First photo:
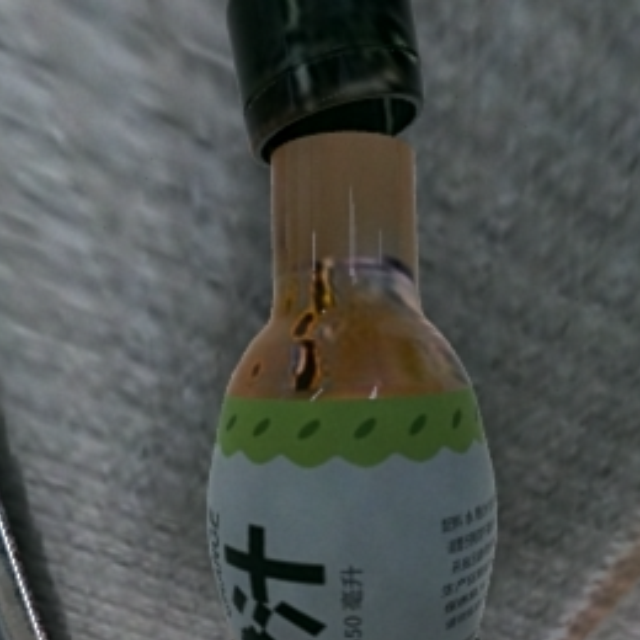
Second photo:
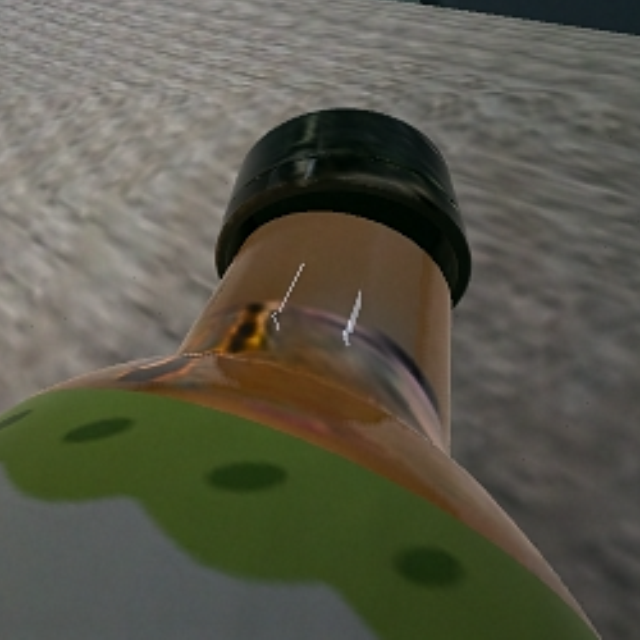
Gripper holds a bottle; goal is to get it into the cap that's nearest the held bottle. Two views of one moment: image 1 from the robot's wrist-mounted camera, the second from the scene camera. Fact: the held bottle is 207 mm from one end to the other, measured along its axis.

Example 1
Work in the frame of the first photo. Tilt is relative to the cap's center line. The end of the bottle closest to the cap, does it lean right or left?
It leans right.
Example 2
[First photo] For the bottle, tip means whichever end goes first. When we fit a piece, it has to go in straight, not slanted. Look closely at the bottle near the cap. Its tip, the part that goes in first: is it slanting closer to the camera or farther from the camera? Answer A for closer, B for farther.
B
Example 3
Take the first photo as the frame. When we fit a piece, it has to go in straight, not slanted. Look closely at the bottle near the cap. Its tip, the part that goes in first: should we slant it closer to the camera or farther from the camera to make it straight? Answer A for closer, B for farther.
A
